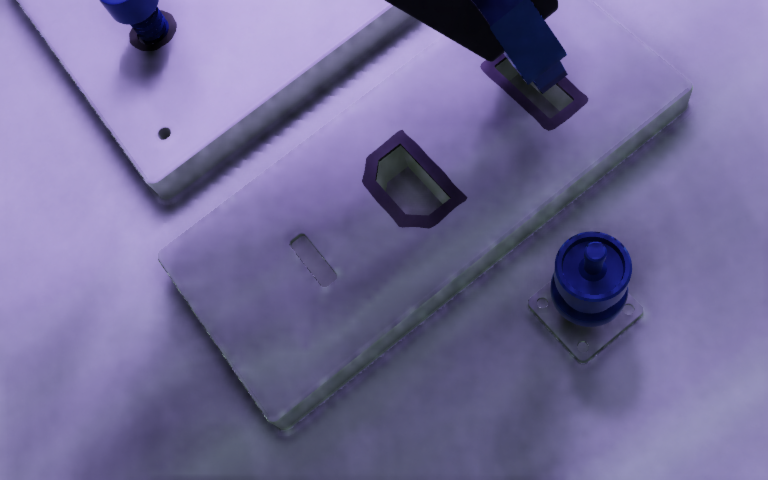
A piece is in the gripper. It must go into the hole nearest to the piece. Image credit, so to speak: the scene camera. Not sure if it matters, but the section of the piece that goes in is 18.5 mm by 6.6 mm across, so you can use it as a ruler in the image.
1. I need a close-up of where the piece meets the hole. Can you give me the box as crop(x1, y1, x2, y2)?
crop(440, 0, 650, 210)
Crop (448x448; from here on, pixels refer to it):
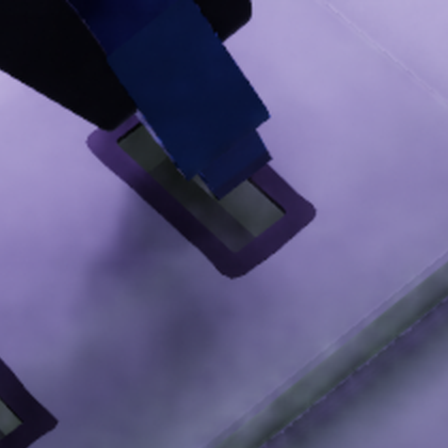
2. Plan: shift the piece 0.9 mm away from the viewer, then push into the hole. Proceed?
No. That move goes the wrong way. Tilt the piece's tail end 15° to the right and 8° away from the viewer, pivoting on its leading end. Roll it 9° anticlockwise, as seen from its tail end. Move the piece 0.9 mm toward the viewer. Then slide it straight in.
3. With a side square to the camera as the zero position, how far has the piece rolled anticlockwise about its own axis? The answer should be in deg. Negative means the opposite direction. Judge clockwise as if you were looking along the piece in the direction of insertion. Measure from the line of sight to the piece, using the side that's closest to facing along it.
6
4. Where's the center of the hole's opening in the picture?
x=199, y=176
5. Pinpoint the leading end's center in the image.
x=195, y=117
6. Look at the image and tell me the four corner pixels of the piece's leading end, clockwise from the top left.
x=121, y=77, x=172, y=36, x=273, y=159, x=218, y=200
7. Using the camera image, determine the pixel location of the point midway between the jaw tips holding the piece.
x=169, y=48
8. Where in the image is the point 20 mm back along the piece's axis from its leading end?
x=136, y=22
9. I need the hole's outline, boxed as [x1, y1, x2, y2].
[113, 100, 289, 255]
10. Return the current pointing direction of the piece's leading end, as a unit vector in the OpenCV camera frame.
[0.43, 0.23, 0.87]
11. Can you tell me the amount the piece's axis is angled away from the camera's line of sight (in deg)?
30°
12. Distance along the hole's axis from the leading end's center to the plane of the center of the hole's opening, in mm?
9.5 mm
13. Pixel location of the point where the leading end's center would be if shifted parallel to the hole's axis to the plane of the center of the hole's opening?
x=196, y=168
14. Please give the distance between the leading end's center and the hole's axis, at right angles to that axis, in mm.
1.0 mm
